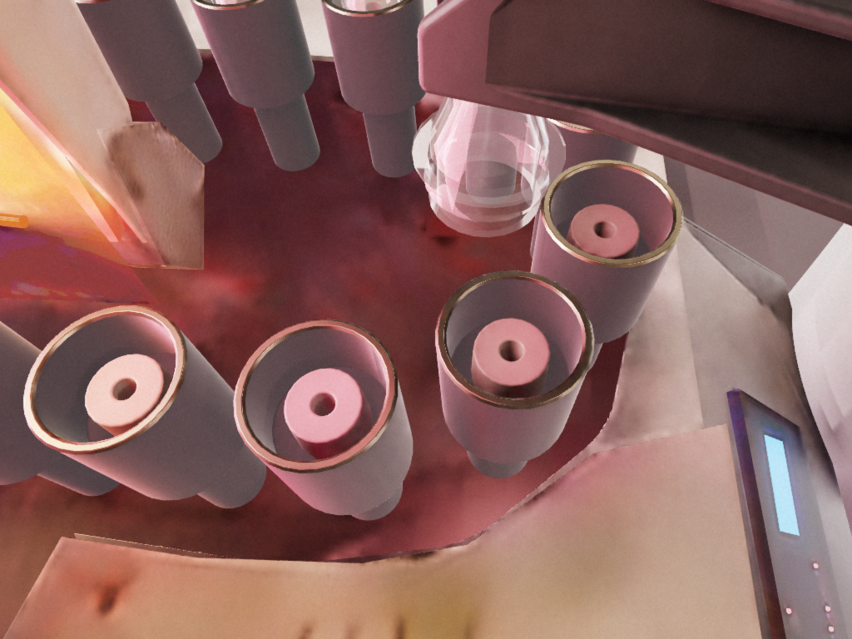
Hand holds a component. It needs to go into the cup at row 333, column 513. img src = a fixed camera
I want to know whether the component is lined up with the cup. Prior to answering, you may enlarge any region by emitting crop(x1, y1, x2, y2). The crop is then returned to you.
crop(310, 50, 720, 460)
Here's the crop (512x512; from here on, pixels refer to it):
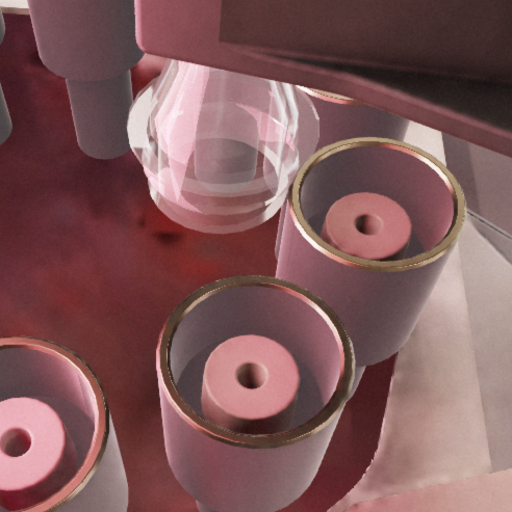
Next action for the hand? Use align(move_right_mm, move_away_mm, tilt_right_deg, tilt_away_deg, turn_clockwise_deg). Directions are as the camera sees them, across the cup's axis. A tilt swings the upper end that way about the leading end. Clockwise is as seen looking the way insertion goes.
align(9.4, -19.9, -2, -2, 0)
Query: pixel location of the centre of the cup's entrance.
(254, 354)
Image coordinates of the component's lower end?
(217, 180)
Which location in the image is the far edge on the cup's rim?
(258, 283)
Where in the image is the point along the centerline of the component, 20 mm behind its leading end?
(225, 89)
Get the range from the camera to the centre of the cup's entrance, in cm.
14.7 cm
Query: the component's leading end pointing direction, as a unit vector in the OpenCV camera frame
[0.03, 0.53, 0.85]
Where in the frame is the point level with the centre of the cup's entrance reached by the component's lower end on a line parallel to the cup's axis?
(214, 268)
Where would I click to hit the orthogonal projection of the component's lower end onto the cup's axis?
(265, 274)
